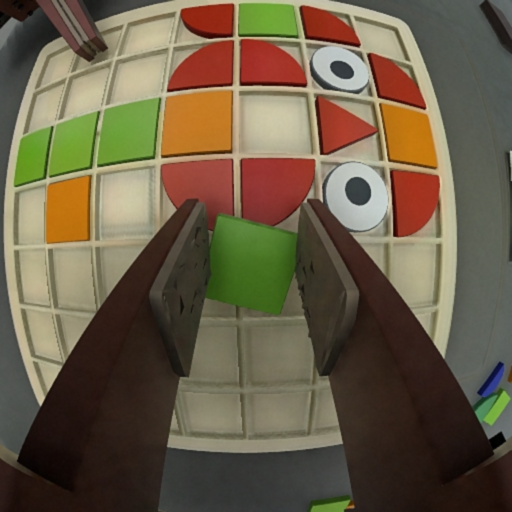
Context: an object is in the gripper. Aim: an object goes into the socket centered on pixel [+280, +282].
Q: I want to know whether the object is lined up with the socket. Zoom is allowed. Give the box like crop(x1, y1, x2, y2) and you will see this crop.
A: crop(120, 170, 360, 410)
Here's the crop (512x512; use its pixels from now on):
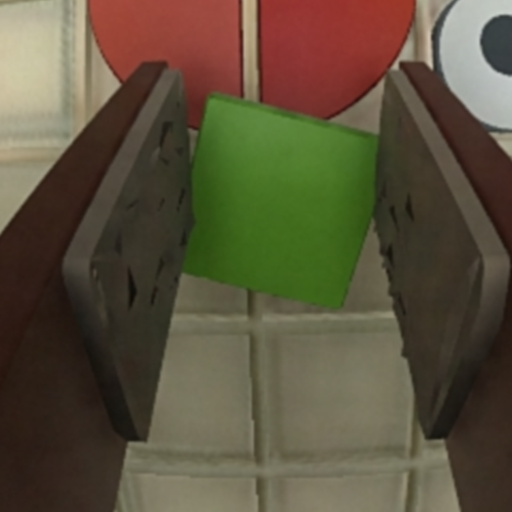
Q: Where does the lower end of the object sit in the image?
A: (278, 200)
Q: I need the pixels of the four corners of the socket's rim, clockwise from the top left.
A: (257, 156), (421, 155), (418, 316), (261, 322)
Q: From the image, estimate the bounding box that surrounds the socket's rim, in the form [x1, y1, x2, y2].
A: [257, 155, 421, 322]
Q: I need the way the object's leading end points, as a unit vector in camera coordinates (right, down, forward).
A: [-0.02, -0.25, 0.97]
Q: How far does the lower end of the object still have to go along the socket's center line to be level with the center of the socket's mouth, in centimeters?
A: Can't tell exactly when looking along the axis: roughly 0.00 to 0.80 cm. A side view would help.
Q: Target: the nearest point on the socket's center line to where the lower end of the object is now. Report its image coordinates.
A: (346, 247)
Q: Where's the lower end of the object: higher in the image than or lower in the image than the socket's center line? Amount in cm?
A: 0.70 cm higher
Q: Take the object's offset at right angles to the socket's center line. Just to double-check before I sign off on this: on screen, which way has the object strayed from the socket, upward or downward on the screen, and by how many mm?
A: Upward, 7.0 mm
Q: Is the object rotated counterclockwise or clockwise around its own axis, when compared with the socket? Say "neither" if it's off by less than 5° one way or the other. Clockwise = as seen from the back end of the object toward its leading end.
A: Clockwise
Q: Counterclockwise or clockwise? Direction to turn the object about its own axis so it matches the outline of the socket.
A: Counterclockwise
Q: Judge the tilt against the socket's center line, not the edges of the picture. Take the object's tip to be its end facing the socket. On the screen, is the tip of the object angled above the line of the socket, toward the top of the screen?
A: Yes
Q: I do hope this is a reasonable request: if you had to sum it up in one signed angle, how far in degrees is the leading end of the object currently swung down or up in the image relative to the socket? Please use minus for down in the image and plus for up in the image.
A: +11°
